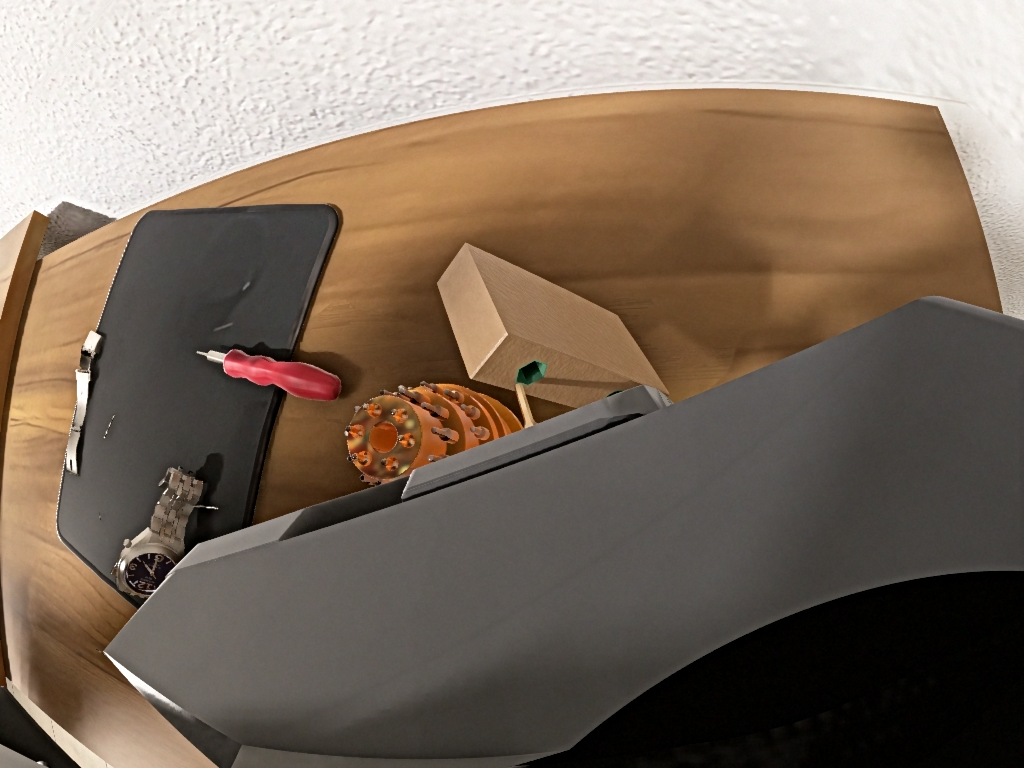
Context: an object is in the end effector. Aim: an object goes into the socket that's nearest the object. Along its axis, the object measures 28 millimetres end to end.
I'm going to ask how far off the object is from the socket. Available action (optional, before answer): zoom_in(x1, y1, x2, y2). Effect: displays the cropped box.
zoom_in(470, 330, 570, 430)
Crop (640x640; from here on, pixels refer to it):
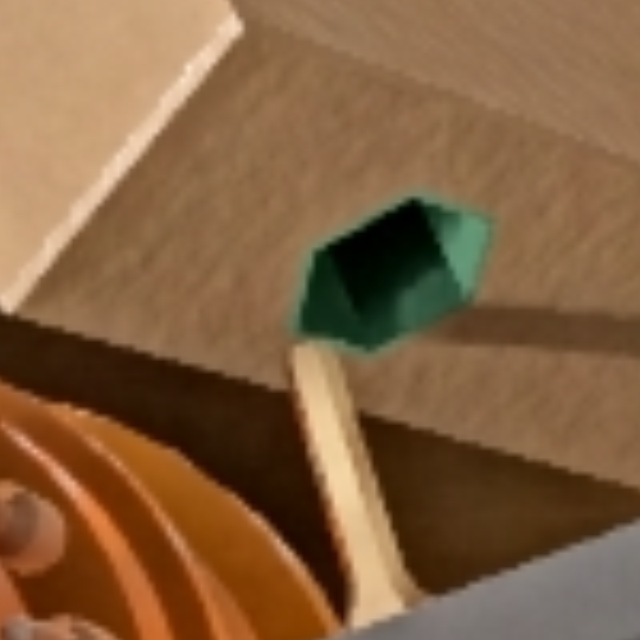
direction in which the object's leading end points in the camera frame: [-0.28, -0.91, 0.31]
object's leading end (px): [303, 342]
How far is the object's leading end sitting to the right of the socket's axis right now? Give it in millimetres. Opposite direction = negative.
-3.9
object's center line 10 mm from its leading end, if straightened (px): [394, 550]
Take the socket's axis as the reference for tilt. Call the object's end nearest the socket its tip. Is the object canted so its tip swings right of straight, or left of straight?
Right
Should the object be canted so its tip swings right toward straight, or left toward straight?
Left
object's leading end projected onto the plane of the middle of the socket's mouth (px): [291, 314]
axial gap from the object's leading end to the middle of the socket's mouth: 1.4 mm
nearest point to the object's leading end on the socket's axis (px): [405, 303]
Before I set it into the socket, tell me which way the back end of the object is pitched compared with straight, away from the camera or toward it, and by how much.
Away from the camera by 20.3°
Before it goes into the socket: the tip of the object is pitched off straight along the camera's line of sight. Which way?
Toward the lens
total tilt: 21.3 deg
